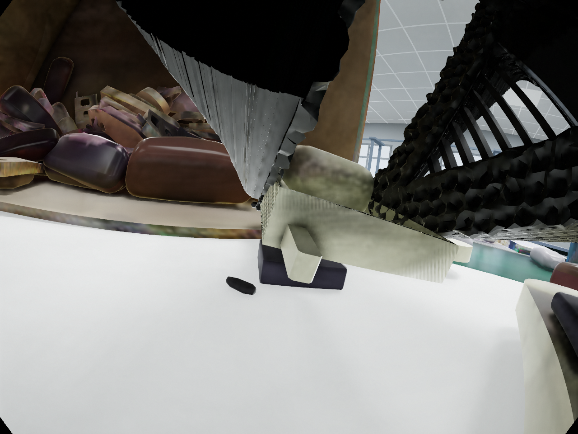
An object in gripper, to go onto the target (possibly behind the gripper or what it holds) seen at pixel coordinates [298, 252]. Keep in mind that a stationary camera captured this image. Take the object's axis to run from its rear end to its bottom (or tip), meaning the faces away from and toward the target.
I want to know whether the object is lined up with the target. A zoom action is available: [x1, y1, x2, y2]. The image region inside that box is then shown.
[170, 60, 490, 380]
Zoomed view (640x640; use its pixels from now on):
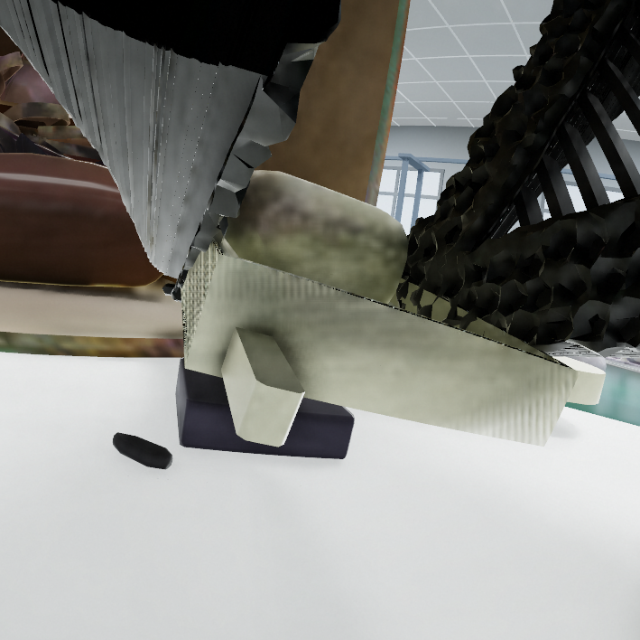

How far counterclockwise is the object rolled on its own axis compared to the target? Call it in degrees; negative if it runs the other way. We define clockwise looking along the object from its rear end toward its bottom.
1

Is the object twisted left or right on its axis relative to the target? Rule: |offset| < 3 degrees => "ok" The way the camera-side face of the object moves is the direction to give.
ok

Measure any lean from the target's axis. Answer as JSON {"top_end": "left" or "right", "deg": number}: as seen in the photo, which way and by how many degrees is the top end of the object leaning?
{"top_end": "right", "deg": 9}

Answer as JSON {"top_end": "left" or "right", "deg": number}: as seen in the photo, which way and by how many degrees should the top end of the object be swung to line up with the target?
{"top_end": "left", "deg": 9}

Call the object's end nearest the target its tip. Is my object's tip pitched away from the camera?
Yes.

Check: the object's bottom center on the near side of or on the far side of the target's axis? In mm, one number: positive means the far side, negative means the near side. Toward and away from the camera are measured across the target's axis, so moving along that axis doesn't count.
-0.1

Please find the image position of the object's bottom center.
[279, 283]

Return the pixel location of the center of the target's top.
[258, 384]

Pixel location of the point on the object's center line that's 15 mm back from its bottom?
[310, 193]

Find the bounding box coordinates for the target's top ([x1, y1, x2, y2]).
[178, 355, 360, 418]

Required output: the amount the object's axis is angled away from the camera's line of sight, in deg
82 degrees

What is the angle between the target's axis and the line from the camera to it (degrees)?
75 degrees

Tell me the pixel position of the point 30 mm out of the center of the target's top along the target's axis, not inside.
[288, 201]

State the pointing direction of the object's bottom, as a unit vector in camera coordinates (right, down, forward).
[-0.31, 0.92, 0.23]

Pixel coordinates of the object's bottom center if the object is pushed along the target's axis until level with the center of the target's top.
[262, 385]

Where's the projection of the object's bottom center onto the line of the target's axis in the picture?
[275, 282]
